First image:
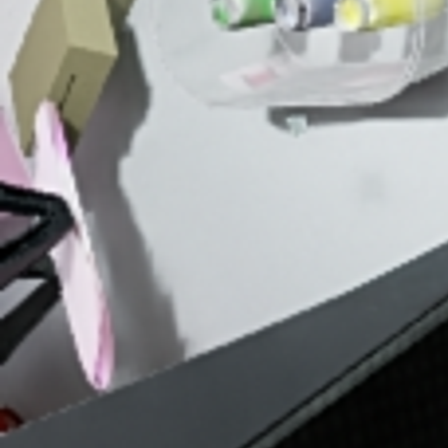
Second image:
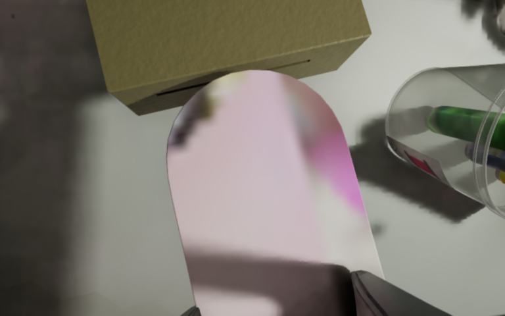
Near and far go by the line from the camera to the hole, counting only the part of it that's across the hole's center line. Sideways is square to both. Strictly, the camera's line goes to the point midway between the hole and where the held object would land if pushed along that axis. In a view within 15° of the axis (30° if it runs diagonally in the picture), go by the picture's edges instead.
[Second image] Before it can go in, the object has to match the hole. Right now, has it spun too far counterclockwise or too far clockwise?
counterclockwise
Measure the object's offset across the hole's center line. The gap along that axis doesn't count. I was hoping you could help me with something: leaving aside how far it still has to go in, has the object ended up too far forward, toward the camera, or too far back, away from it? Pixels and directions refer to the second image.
forward
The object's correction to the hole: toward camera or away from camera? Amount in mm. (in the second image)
Away from camera, 11 mm.
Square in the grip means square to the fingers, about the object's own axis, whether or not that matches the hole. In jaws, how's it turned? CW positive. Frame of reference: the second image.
+9°
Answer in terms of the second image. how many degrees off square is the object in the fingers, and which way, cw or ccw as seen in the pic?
9° cw
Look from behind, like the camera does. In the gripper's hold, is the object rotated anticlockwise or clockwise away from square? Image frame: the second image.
It's rotated clockwise by 9 degrees.
